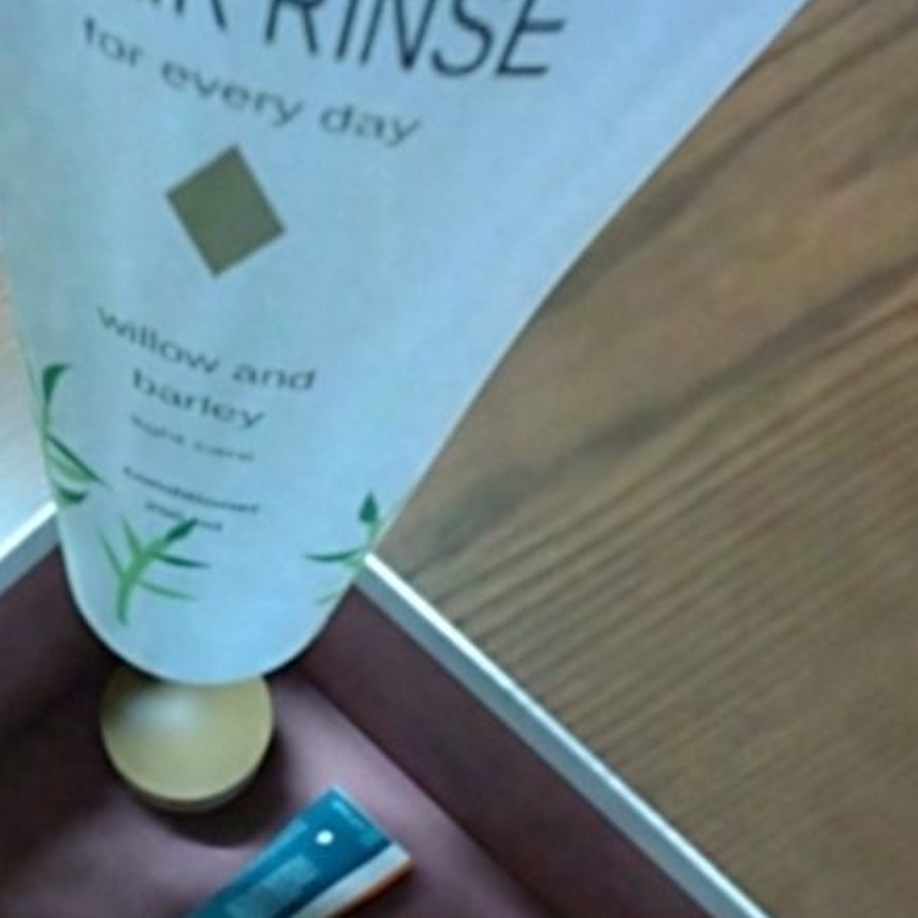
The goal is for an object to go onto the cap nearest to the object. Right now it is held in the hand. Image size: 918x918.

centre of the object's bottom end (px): (204, 556)
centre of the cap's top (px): (186, 715)
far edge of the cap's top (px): (183, 632)
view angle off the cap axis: 15 deg
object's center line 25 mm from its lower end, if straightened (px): (204, 487)
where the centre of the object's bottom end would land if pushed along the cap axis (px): (203, 701)
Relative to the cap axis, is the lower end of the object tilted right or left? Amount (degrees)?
4 deg left
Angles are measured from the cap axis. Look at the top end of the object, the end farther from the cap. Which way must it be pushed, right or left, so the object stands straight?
Left
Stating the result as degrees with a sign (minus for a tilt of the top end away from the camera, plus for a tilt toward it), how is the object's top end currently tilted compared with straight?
-2°
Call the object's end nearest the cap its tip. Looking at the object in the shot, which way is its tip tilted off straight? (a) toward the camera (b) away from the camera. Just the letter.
a
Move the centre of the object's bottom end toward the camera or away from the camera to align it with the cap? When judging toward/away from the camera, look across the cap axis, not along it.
toward
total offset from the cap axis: 6 mm
